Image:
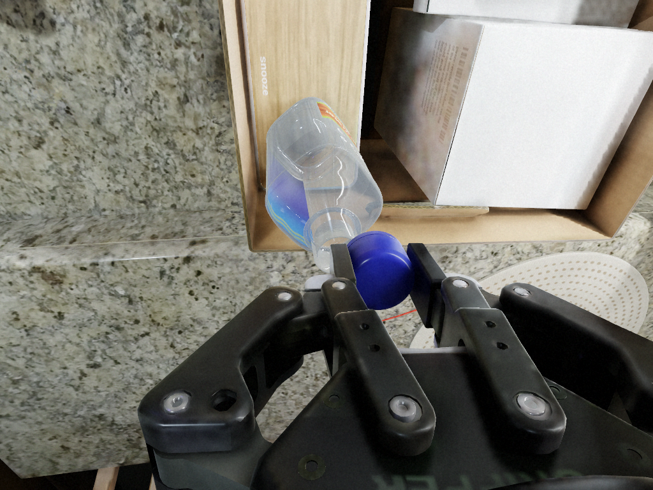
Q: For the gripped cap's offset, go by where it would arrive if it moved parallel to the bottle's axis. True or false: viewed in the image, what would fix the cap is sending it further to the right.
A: False
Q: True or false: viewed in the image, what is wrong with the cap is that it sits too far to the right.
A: True
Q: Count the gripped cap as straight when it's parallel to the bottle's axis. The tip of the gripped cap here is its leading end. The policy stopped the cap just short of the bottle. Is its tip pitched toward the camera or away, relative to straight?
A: Its tip is pitched away from the camera.
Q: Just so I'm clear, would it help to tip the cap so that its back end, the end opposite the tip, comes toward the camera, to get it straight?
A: No
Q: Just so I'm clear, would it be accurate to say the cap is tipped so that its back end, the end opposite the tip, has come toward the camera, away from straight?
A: Yes
